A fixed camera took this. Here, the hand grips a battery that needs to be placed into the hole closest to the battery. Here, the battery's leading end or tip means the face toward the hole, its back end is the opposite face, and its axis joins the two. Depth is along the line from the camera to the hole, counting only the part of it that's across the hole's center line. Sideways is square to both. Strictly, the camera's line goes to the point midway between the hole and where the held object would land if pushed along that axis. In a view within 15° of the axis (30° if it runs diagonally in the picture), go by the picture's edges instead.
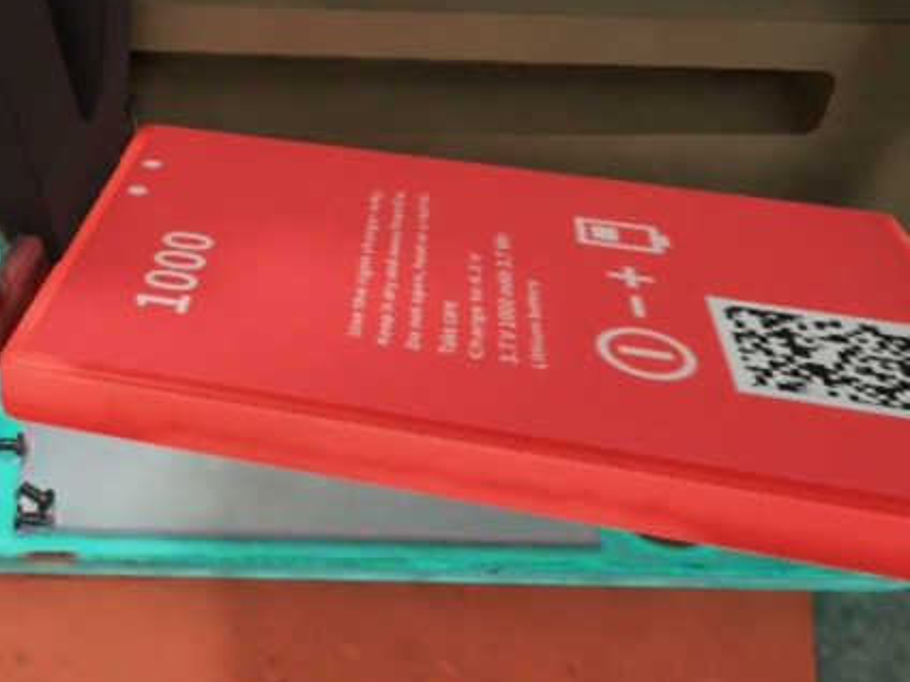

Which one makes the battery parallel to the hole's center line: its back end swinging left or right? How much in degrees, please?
right, 8°
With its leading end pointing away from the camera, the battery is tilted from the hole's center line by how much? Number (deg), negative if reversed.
+13
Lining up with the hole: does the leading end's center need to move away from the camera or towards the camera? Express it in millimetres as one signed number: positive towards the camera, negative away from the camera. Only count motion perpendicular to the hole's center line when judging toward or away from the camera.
+2
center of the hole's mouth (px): [460, 103]
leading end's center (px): [469, 181]
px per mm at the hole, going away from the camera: 8.3
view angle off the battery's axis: 26°
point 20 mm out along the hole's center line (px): [509, 224]
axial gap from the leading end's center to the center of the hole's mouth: 9 mm
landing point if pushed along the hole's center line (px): [448, 127]
